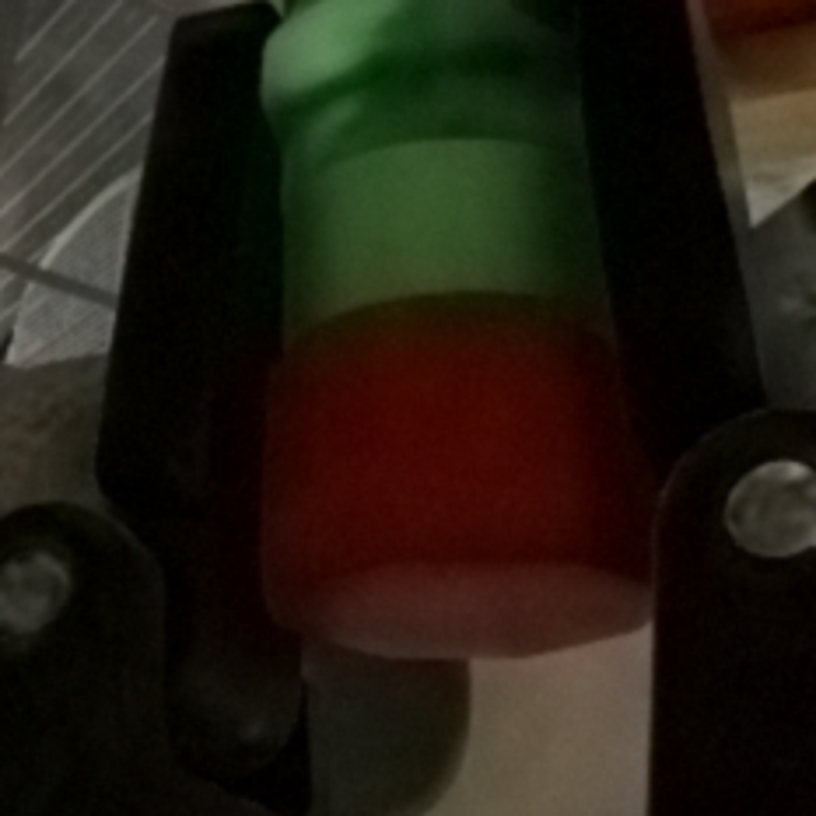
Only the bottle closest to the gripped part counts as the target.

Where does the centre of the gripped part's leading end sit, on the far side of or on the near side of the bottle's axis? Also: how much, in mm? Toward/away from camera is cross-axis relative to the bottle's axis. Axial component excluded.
1.8 mm to the near side
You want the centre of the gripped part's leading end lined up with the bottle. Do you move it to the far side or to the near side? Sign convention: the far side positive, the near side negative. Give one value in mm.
1.8
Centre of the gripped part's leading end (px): [465, 406]
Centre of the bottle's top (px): [460, 372]
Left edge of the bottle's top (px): [281, 376]
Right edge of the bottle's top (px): [639, 360]
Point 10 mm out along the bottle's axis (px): [467, 519]
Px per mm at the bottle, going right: 16.3
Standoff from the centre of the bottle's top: 3.2 mm
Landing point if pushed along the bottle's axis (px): [463, 360]
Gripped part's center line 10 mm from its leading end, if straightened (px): [472, 560]
